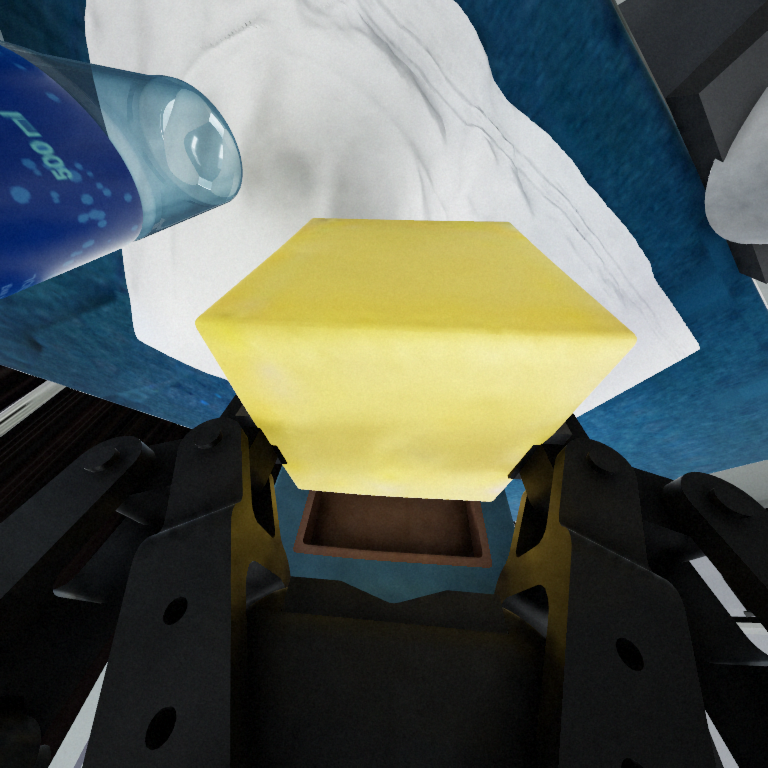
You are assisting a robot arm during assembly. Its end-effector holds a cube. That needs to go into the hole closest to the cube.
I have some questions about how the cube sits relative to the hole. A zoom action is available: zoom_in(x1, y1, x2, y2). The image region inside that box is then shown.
zoom_in(180, 250, 640, 710)
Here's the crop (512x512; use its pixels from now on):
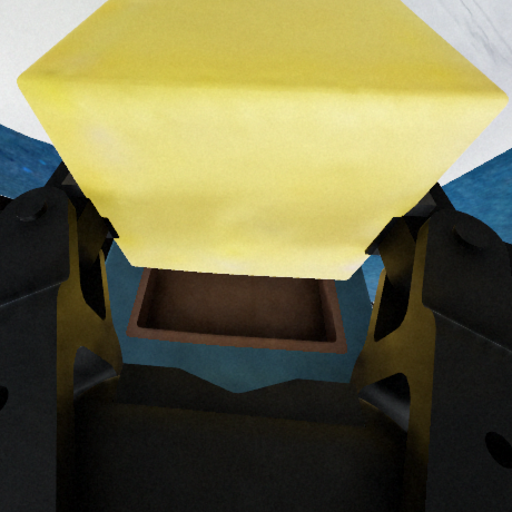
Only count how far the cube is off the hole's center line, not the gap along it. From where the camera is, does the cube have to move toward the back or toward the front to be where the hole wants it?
front
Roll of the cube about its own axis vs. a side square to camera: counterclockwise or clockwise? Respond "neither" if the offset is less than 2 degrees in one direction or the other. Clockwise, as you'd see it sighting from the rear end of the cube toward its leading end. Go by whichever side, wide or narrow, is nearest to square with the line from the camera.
neither
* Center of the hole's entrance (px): (238, 241)
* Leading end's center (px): (241, 187)
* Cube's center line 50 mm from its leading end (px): (247, 80)
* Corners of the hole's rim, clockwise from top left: (175, 174), (309, 181), (338, 345), (135, 328)
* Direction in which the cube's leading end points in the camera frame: [0.00, 0.70, 0.71]
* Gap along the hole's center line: 31 mm
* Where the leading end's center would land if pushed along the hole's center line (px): (239, 226)
